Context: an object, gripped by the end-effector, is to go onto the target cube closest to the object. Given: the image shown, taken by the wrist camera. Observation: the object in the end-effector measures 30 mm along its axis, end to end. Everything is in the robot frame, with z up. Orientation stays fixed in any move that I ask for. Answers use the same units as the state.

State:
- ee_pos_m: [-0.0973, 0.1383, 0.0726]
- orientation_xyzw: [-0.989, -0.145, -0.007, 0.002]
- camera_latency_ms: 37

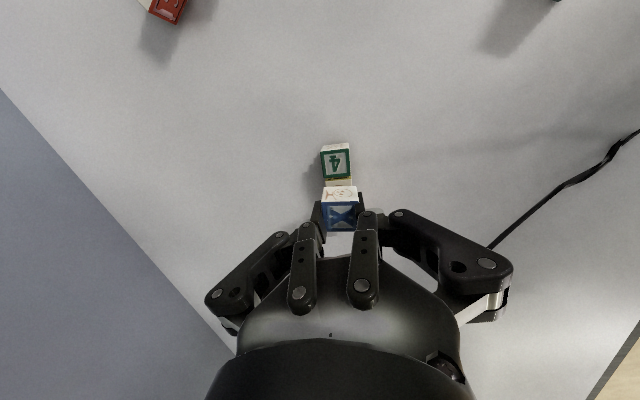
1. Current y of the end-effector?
0.1383
